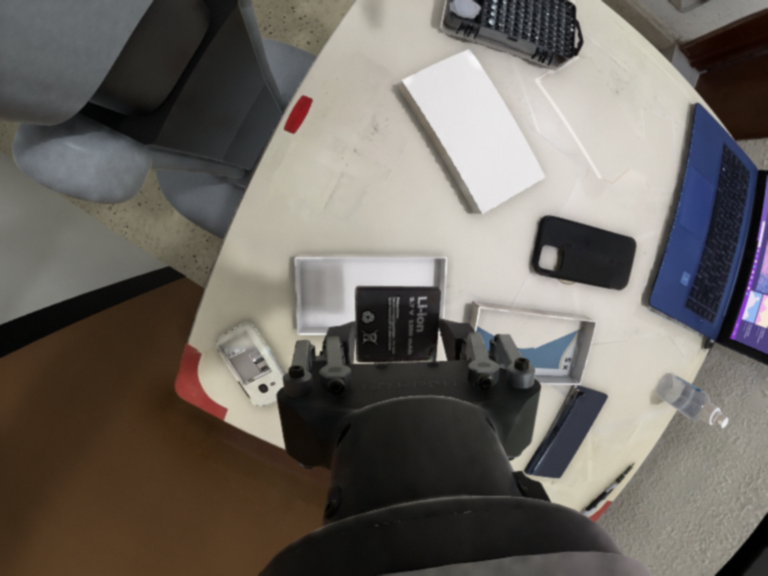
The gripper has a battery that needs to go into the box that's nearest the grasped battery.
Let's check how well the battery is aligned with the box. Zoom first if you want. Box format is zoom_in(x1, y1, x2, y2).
zoom_in(200, 120, 540, 460)
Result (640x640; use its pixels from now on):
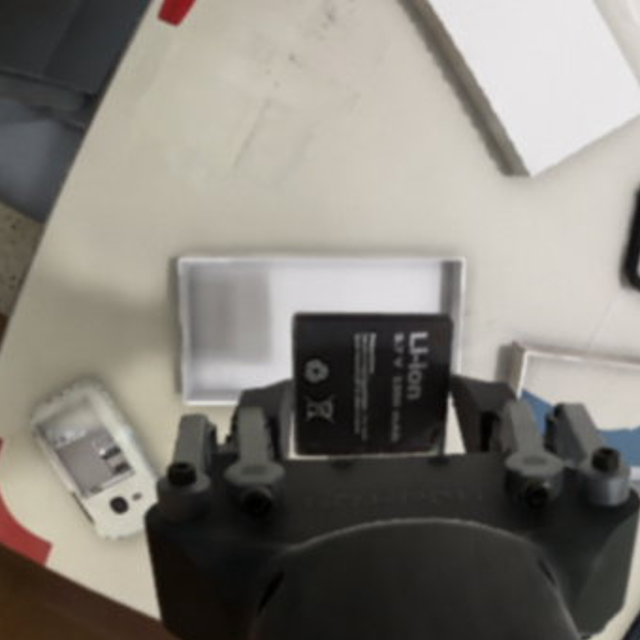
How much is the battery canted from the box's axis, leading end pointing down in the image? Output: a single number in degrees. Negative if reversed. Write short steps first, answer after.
Leading end at [370, 383]
10 mm back along its center line: [371, 395]
If it were straight, that would be at [373, 392]
The difference has a component of 3.2 px down in the image
At about 2.88 px/mm, that's 3.2 / 2.88 = 1.1 mm
Its back end leans asin(1.1 / 10) = 6° that way, so its leading end points up in the image
Final answer: -6
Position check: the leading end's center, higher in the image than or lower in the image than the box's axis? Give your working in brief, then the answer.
Leading end at [370, 383], box at [321, 332]
Gap along the axis ≈ 151.6 mm
Pushed straight in, it lands at [346, 304]
Its miss has a component of 27.9 px up in the image
Scale that way ≈ 1.75 px/mm
Offset = 27.9 / 1.75 = 15.9 mm
Final answer: Higher
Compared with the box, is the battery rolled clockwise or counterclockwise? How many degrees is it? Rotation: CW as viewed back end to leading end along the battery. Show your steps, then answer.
Across its leading end, its midline runs from [293, 382] to [447, 383]
Matched to the box, that would run from [293, 382] to [447, 383]
So it's rolled about 0°
Final answer: 0°
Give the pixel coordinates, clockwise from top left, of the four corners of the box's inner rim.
[179, 260], [462, 260], [456, 399], [185, 402]
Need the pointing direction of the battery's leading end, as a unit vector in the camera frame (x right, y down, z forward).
[-0.01, -0.30, 0.95]
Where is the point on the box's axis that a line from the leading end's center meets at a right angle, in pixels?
[331, 427]
